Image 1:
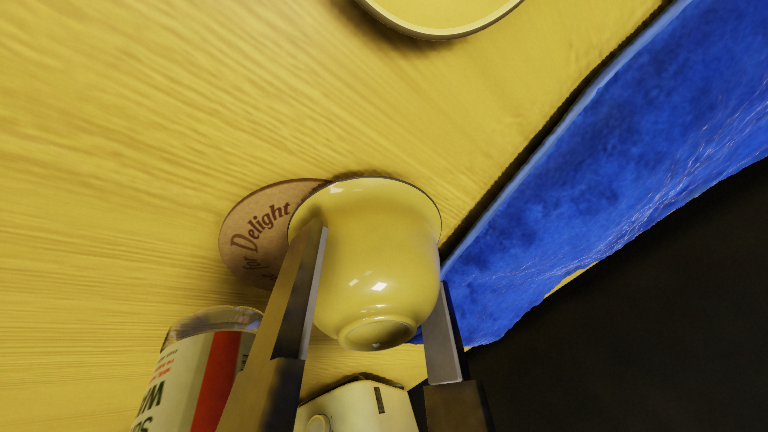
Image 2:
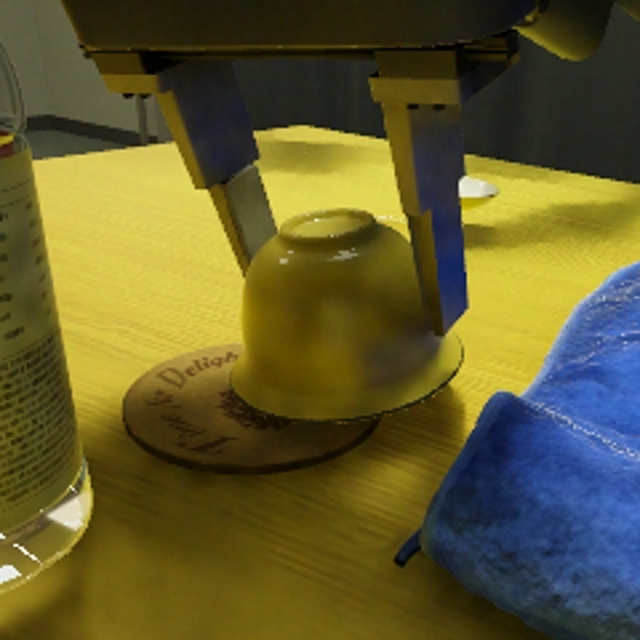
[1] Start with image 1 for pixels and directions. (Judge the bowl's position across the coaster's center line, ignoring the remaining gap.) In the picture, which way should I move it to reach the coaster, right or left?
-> left
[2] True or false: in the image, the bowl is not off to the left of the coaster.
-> True
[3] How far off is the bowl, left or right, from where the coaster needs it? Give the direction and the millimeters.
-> 34.4 mm right
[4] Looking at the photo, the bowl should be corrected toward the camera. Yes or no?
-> No
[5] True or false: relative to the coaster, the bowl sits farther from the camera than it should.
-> False
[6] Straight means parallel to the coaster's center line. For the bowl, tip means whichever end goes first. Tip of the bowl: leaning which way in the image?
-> Right
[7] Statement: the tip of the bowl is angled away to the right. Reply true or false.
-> true
